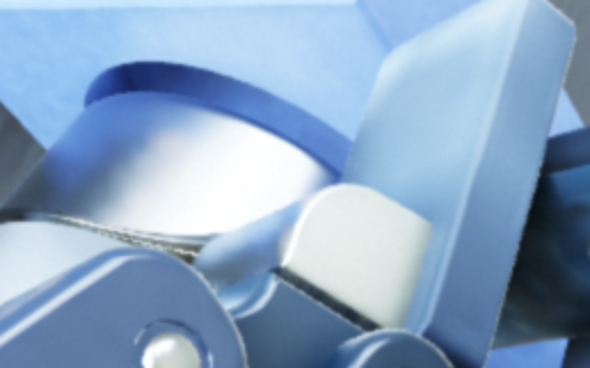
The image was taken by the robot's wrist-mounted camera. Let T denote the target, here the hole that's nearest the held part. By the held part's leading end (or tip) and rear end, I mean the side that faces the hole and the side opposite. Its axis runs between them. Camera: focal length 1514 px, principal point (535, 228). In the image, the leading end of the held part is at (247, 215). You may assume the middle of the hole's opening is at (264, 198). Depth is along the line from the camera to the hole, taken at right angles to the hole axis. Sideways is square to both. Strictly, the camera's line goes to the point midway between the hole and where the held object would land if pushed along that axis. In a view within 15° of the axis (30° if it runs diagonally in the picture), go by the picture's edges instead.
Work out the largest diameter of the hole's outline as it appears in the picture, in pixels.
405 px

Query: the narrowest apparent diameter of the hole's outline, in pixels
173 px

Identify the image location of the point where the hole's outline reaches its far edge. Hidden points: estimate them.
(224, 263)

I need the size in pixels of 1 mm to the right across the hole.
7.3

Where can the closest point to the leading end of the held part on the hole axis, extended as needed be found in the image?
(256, 210)

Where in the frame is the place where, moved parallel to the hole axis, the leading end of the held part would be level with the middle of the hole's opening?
(255, 203)

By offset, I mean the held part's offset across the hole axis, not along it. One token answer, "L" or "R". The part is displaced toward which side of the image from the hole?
L

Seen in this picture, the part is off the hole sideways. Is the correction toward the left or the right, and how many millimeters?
Toward the right, 0.7 mm

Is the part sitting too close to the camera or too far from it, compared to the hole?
Too far

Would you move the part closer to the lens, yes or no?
Yes

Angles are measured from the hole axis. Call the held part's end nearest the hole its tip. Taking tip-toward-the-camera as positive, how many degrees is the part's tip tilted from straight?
-2 degrees

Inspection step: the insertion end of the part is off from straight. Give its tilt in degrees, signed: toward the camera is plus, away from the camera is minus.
-2°

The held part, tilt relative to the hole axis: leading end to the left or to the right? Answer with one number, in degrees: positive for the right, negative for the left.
0
